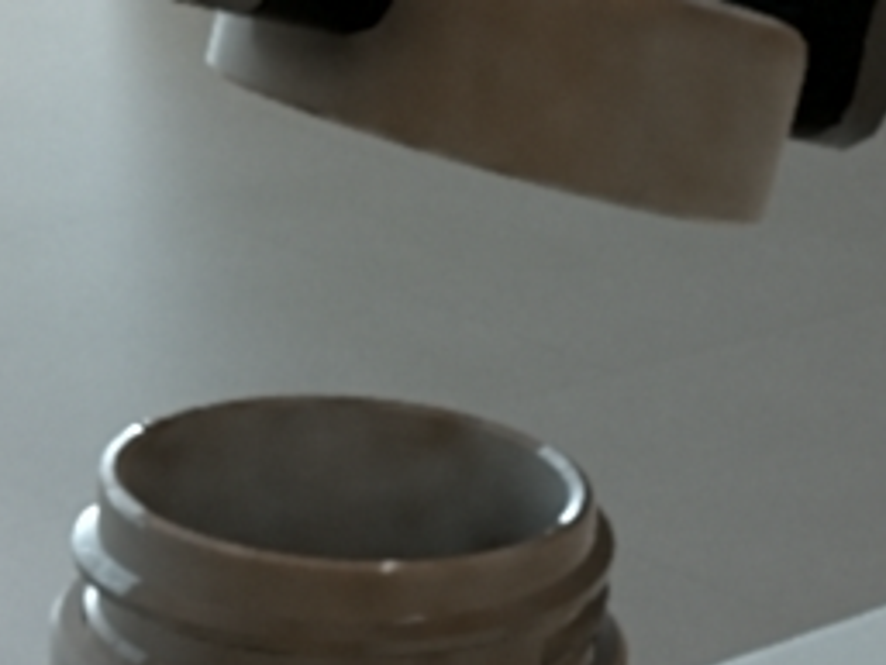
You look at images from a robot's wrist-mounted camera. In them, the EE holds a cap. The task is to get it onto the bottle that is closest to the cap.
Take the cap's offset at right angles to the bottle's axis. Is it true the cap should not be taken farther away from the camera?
Yes
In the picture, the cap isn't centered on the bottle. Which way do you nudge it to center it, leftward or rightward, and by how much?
Leftward, 7.9 mm
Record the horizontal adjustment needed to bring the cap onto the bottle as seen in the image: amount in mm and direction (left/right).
7.9 mm left
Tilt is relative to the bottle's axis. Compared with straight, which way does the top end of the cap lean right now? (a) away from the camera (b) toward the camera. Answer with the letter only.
a
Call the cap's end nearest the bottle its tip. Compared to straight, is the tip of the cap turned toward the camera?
Yes
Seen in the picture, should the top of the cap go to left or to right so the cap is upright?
left
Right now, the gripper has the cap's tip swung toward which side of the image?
Left
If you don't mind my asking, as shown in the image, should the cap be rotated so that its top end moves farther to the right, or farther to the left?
Its top end should move 12° farther to the left.
